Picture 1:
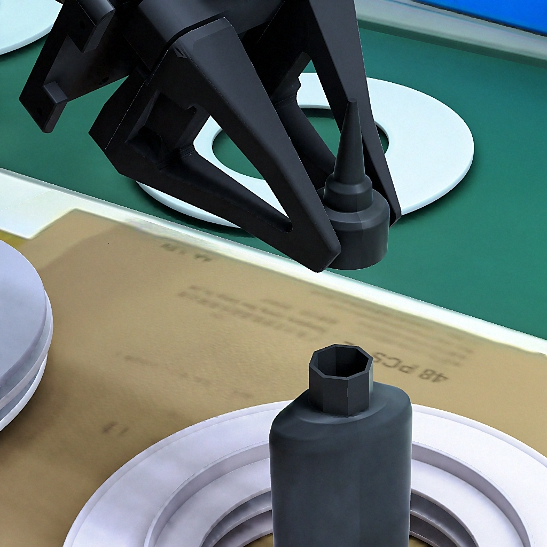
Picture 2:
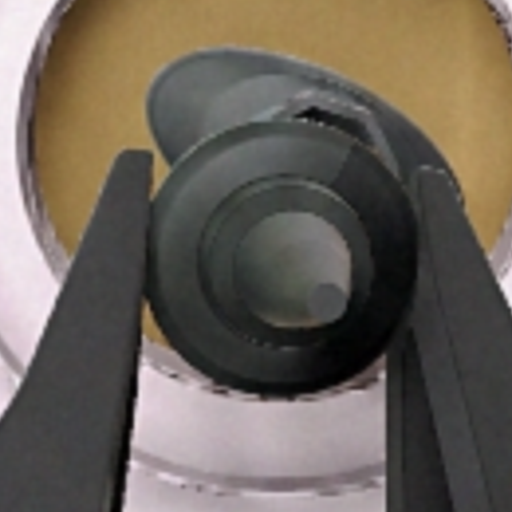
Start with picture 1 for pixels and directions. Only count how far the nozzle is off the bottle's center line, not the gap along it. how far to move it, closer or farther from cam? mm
closer, 8.2 mm
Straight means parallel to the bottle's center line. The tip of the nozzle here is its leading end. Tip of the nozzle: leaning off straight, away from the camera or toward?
Away
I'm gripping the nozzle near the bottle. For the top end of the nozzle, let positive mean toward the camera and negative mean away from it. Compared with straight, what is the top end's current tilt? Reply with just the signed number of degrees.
4
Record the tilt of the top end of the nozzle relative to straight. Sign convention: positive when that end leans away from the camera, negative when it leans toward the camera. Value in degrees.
-4°
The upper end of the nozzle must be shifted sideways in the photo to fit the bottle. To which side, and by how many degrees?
Left, 2°
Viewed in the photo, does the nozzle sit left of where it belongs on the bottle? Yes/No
No
